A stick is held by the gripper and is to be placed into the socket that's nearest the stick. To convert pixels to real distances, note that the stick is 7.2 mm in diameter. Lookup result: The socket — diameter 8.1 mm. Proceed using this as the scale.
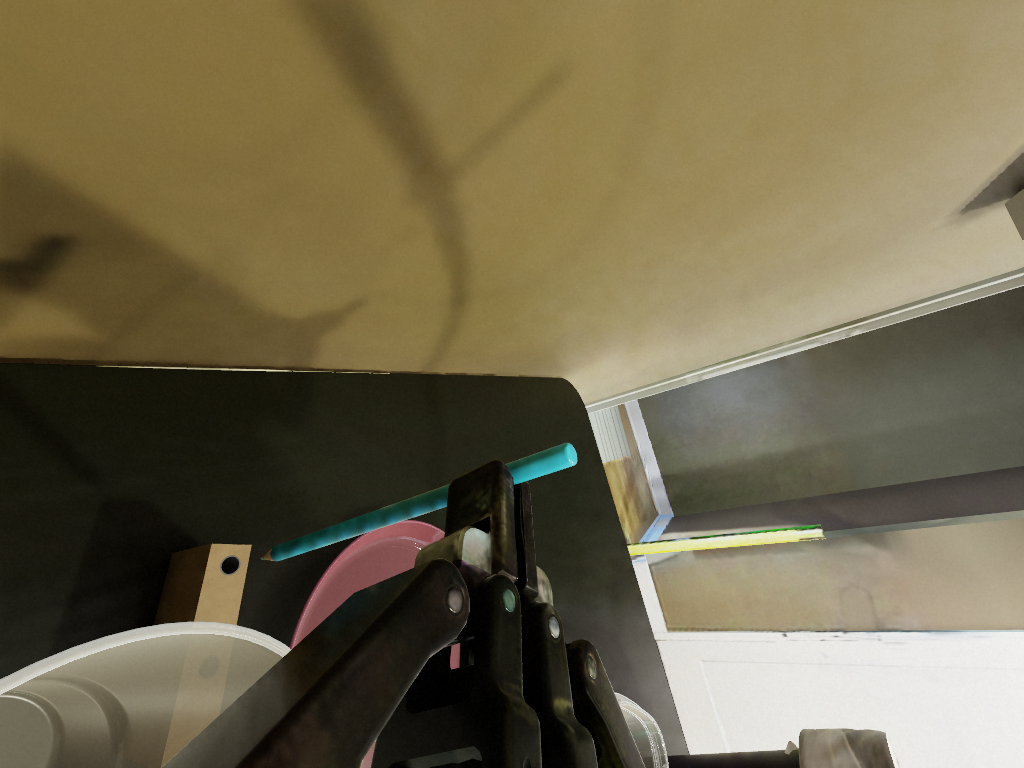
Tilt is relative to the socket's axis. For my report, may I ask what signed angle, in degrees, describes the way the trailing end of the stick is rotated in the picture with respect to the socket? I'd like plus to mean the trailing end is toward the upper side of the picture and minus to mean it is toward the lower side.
+4°

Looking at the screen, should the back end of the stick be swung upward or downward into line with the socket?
downward

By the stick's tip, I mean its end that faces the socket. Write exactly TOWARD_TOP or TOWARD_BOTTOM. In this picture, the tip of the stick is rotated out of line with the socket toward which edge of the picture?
TOWARD_BOTTOM

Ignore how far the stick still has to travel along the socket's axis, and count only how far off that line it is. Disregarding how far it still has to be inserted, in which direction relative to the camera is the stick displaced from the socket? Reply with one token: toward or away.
away

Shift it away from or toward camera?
Toward

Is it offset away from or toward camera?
Away
